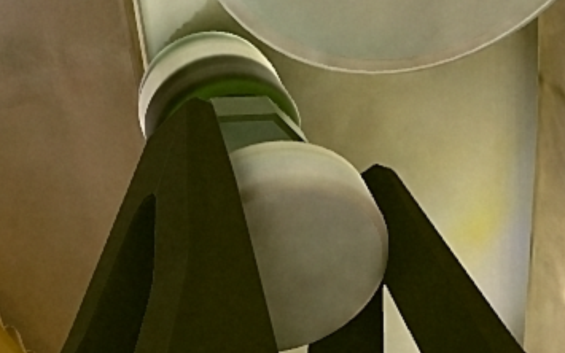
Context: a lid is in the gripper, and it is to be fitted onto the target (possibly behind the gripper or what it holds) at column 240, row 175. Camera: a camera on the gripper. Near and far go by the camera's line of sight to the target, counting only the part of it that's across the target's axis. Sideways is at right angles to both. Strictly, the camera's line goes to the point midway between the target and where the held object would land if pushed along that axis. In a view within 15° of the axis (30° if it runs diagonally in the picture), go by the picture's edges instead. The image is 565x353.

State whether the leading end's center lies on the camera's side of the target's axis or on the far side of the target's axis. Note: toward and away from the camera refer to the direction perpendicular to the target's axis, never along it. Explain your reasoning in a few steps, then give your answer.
Leading end at [265, 229], target at [240, 175]
Gap along the axis ≈ 23.5 mm
Pushed straight on, it lands at [228, 142]
Its miss has a component of 35.4 px towards the camera
Scale that way ≈ 4.58 px/mm
Offset = 35.4 / 4.58 = 7.7 mm
=> camera's side
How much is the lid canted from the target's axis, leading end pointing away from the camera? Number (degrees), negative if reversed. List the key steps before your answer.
Leading end at [265, 229]
10 mm back along its center line: [284, 278]
If it were straight, that would be at [286, 276]
The difference has a component of 1.8 px away from the camera
At about 5.38 px/mm, that's 1.8 / 5.38 = 0.3 mm
Its back end leans asin(0.3 / 10) = 2° that way, so its leading end points towards the camera
=> -2
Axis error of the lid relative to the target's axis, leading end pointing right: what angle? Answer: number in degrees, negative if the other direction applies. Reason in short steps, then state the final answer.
Leading end at [265, 229]
10 mm back along its center line: [284, 278]
If it were straight, that would be at [286, 276]
The difference has a component of 2.8 px left
At about 7.17 px/mm, that's 2.8 / 7.17 = 0.4 mm
Its back end leans asin(0.4 / 10) = 2° that way, so its leading end points right
=> 2
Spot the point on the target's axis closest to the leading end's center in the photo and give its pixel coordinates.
[279, 266]
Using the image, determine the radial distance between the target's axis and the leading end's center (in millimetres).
7.8 mm
